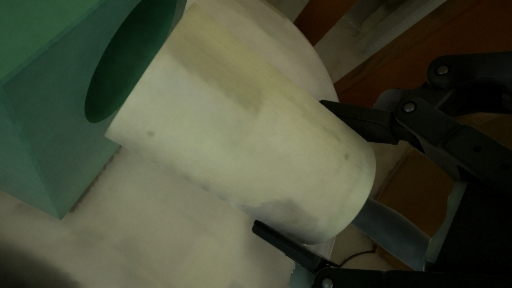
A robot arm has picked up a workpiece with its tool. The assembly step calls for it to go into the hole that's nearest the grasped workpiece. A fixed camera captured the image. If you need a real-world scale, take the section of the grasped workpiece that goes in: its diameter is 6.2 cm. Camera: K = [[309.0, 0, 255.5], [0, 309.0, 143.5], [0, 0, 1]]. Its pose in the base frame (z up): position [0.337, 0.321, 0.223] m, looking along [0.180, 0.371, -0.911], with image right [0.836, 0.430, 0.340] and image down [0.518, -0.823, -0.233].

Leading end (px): x=148, y=68
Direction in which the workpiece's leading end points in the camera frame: [-0.77, -0.52, -0.37]
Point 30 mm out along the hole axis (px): x=199, y=97
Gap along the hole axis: 8 mm
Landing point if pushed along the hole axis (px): x=130, y=57
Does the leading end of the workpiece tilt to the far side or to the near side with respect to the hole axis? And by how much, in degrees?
Near side, 11°
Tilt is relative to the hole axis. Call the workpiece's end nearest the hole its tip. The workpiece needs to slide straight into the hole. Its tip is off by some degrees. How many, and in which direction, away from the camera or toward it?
11 degrees, toward the camera.
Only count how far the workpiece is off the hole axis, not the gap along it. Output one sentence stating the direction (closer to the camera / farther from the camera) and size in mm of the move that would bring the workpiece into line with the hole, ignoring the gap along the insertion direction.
Move it 5 mm farther from the camera.
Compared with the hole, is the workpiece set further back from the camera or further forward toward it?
Further forward
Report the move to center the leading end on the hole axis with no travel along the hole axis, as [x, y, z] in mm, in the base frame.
[0.0, 3.0, -4.2]
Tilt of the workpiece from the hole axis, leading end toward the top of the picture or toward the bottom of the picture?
Up
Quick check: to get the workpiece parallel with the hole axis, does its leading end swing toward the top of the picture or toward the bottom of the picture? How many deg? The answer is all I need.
Down, 2°
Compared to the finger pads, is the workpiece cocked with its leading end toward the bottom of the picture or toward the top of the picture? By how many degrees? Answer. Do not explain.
Up, 1°
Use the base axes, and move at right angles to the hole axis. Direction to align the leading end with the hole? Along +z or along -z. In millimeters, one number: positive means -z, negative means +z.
4
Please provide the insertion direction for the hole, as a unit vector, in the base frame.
[-1.00, 0.00, 0.00]
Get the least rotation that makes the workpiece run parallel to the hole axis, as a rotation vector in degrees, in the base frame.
[0, -11, -3]
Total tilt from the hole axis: 12°
